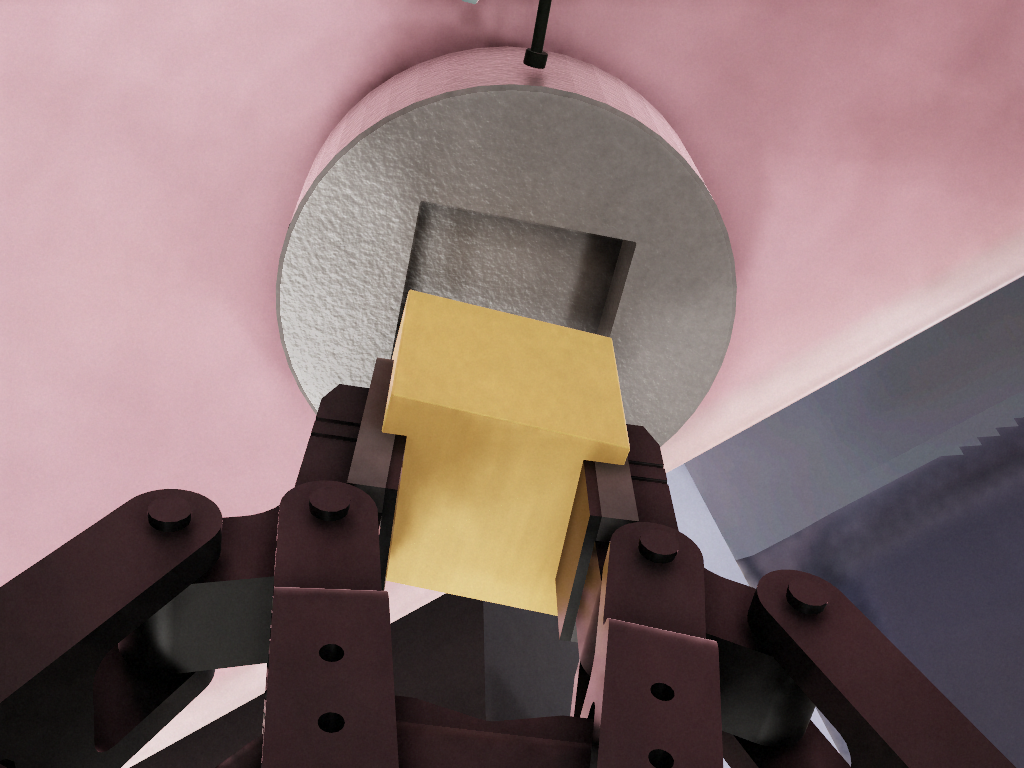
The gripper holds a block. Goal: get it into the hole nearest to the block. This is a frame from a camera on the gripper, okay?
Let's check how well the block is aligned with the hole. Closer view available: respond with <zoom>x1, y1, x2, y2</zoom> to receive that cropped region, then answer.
<zoom>220, 40, 790, 610</zoom>
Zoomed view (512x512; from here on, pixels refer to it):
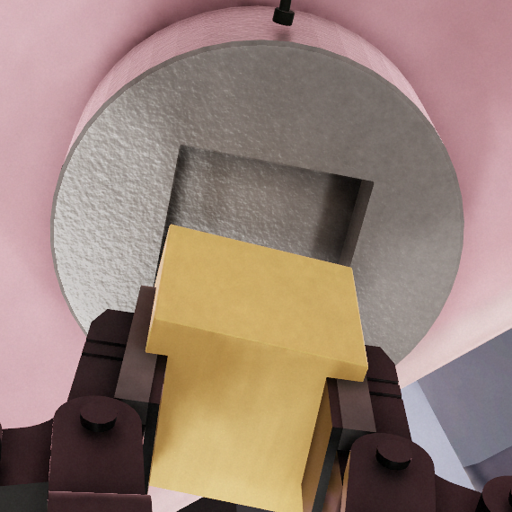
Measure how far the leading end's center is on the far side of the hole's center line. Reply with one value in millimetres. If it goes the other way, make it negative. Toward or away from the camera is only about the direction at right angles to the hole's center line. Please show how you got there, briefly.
Leading end at (240, 319), hole at (258, 247)
Gap along the axis ≈ 23.8 mm
Pushed straight in, it lands at (238, 263)
Its miss has a component of 14.8 px further from the camera
Scale that way ≈ 4.32 px/mm
Offset = 14.8 / 4.32 = 3.4 mm
Final answer: 3.4
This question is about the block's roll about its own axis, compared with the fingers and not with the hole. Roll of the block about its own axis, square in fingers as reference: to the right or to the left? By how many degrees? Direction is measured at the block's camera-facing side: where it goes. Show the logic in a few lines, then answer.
Across its leading end, its midline runs from (151, 299) to (326, 339)
Square in the fingers, that would run from (149, 306) to (329, 331)
So it's rolled about 6° to the right
Final answer: 6° right
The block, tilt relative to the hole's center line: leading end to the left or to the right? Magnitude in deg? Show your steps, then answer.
Leading end at (240, 319)
30 mm back along its center line: (237, 413)
If it were straight, that would be at (243, 410)
The difference has a component of 6.2 px to the left
At about 6.1 px/mm, that's 6.2 / 6.1 = 1.0 mm
Its rear end leans asin(1.0 / 30) = 2° that way, so its leading end points to the right
Final answer: 2° right
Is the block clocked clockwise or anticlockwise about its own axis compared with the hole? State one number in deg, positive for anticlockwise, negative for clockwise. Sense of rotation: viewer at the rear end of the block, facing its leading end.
-3
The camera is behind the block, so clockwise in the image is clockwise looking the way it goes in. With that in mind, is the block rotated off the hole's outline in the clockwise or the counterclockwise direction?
It's rotated off in the clockwise direction.
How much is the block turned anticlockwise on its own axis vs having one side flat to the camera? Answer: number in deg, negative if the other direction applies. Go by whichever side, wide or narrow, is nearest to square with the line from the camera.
-13
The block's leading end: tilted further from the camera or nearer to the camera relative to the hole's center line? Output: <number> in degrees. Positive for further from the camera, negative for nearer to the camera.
-1
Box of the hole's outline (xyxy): [148, 144, 374, 340]
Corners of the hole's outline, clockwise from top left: (180, 144), (374, 181), (328, 340), (148, 309)
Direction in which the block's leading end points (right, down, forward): [0.00, -0.51, 0.86]
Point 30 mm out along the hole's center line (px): (263, 318)
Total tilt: 2°
